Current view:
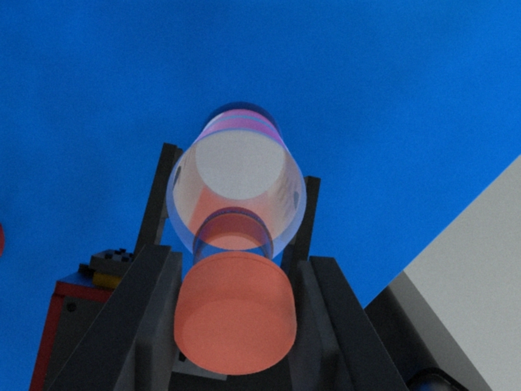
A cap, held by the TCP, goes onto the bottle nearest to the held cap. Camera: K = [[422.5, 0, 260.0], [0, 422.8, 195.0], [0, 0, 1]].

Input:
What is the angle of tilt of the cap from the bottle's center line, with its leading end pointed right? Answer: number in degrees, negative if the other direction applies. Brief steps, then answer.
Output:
Leading end at (236, 294)
10 mm back along its center line: (235, 322)
If it were straight, that would be at (236, 315)
The difference has a component of 0.6 px left
At about 4.08 px/mm, that's 0.6 / 4.08 = 0.1 mm
Its rear end leans asin(0.1 / 10) = 1° that way, so its leading end points right
Answer: 1
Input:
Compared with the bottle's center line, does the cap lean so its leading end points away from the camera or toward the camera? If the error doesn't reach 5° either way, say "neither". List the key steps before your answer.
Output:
If it were straight, the cap would be seen about 31° from end-on
It's seen about 43° from end-on
Its rear end leans 43 - 31 = 12° away from the camera, so its leading end points toward the camera
Answer: toward
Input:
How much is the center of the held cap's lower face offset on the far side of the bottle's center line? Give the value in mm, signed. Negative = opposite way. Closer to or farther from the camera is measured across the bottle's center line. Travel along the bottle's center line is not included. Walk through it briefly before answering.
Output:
Leading end at (236, 294), bottle at (231, 267)
Gap along the axis ≈ 23.0 mm
Pushed straight on, it lands at (238, 255)
Its miss has a component of 12.5 px toward the camera
Scale that way ≈ 2.82 px/mm
Offset = 12.5 / 2.82 = 4.4 mm
Answer: -4.4
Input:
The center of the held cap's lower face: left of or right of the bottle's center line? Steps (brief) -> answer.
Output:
Leading end at (236, 294), bottle at (231, 267)
Gap along the axis ≈ 23.0 mm
Pushed straight on, it lands at (238, 255)
Its miss has a component of 5.6 px right
Scale that way ≈ 3.13 px/mm
Offset = 5.6 / 3.13 = 1.8 mm
Answer: right
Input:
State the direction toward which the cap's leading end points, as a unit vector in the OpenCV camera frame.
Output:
[-0.01, -0.49, 0.87]
